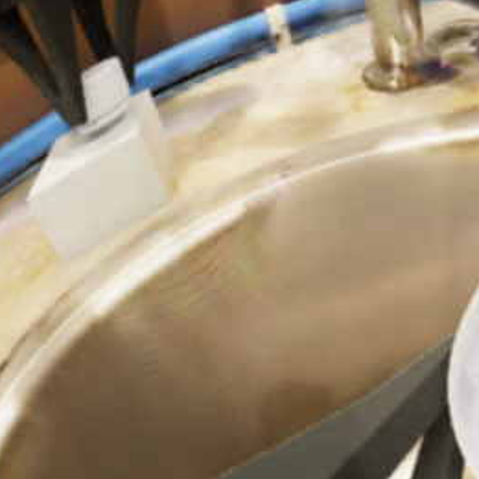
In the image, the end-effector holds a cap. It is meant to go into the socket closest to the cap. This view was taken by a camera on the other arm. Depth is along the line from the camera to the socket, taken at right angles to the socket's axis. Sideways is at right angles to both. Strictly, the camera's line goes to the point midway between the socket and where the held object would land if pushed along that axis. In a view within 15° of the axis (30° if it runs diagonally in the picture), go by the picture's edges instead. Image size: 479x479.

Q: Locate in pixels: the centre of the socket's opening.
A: (100, 126)

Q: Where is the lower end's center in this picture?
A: (106, 116)

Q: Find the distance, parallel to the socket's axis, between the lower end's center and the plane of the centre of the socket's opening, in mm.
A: 2.4 mm

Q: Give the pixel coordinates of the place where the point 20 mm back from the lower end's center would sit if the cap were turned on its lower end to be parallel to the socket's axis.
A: (90, 75)

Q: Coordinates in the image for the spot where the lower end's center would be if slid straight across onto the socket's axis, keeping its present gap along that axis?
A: (98, 121)

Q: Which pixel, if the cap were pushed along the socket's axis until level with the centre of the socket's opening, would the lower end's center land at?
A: (108, 121)
